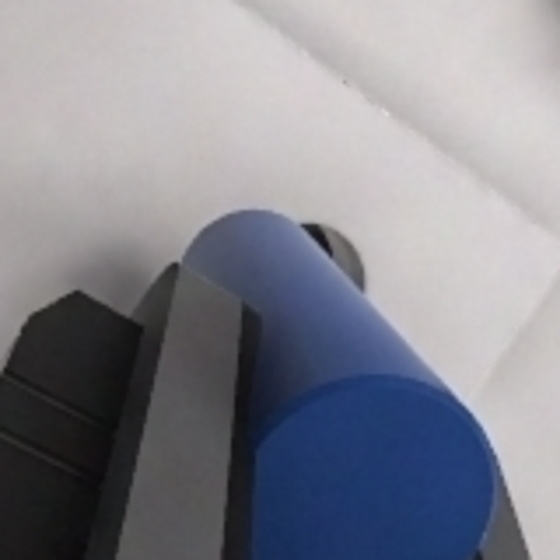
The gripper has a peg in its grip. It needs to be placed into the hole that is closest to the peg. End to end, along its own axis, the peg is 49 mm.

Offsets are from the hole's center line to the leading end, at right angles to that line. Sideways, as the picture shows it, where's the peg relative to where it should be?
Too far left

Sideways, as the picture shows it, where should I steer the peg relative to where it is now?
Further right

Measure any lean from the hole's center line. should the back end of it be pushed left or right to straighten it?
right

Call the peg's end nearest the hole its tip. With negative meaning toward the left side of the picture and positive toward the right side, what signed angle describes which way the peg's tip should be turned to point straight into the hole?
-5°

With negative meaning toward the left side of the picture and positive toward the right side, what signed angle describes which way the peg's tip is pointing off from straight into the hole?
+5°

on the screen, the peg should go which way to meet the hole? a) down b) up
a

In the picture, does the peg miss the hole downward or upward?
It misses upward in the picture.

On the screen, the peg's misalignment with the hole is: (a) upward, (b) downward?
(a) upward

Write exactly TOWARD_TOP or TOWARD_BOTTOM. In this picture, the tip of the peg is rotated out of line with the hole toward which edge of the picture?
TOWARD_TOP

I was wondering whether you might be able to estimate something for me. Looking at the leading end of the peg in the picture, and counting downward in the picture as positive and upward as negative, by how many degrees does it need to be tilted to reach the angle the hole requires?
+2°
